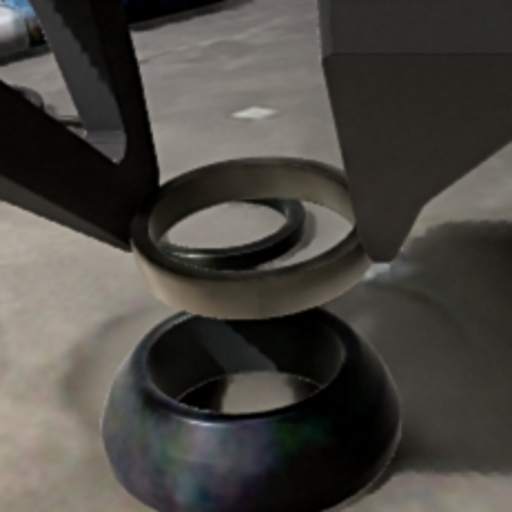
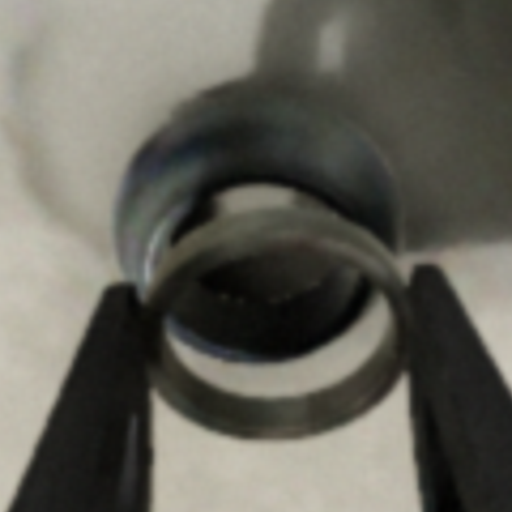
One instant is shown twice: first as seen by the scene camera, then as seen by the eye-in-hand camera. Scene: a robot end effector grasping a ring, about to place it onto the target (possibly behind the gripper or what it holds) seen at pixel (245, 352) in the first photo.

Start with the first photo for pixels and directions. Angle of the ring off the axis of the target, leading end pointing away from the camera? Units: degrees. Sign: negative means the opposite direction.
3.8
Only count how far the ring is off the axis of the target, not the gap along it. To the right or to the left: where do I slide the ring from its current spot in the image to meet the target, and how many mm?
To the left, 3 mm
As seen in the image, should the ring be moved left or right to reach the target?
Left
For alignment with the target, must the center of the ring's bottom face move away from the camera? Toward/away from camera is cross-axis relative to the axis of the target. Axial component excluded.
No
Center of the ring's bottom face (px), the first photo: (256, 249)
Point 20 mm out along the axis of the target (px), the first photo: (233, 232)
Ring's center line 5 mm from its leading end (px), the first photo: (253, 218)
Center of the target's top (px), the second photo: (260, 274)
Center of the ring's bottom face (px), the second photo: (277, 316)
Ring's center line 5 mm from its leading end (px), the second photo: (279, 342)
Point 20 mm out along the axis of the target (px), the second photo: (263, 360)
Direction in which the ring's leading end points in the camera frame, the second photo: [-0.09, -0.52, 0.85]
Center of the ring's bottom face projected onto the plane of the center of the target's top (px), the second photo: (274, 253)
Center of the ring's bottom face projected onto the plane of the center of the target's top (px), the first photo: (263, 340)
